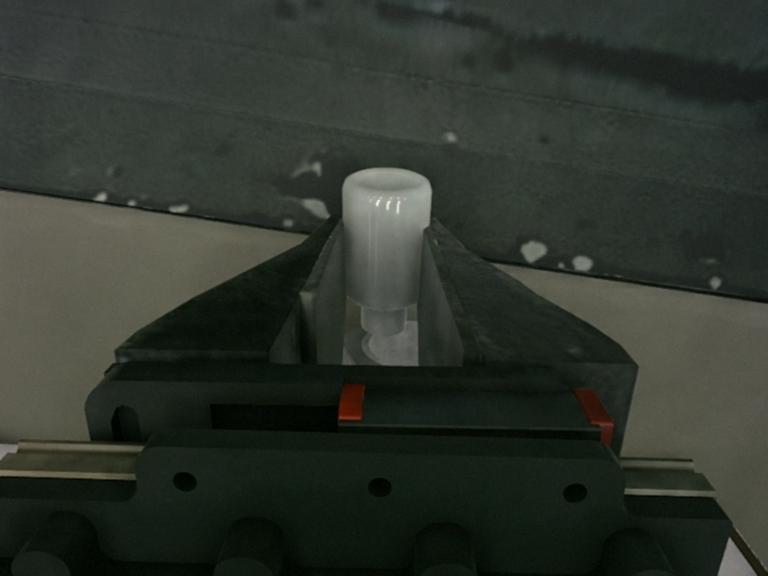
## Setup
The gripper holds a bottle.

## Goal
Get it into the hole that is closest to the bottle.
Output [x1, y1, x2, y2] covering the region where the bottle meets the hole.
[160, 100, 510, 450]
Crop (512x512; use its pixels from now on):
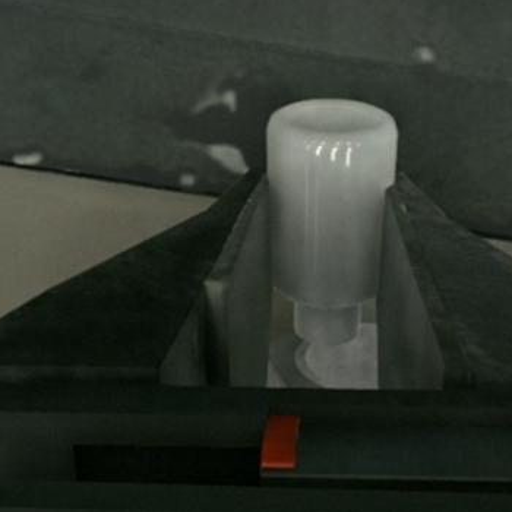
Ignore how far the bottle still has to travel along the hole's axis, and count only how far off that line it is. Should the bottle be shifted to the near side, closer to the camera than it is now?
No
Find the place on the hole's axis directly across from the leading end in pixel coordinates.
(371, 323)
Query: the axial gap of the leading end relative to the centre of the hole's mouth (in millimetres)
7.0 mm
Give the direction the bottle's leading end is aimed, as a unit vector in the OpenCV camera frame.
[-0.02, 0.87, 0.50]
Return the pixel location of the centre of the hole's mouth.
(370, 357)
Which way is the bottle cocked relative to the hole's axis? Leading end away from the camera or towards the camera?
Away
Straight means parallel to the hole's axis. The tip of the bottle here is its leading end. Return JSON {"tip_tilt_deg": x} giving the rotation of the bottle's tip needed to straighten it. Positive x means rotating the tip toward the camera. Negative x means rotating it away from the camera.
{"tip_tilt_deg": 6}
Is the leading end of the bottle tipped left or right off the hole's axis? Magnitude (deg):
Left, 1 deg
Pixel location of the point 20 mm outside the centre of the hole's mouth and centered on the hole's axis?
(374, 258)
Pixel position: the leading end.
(327, 327)
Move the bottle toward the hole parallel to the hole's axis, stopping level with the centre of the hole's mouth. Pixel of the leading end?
(326, 361)
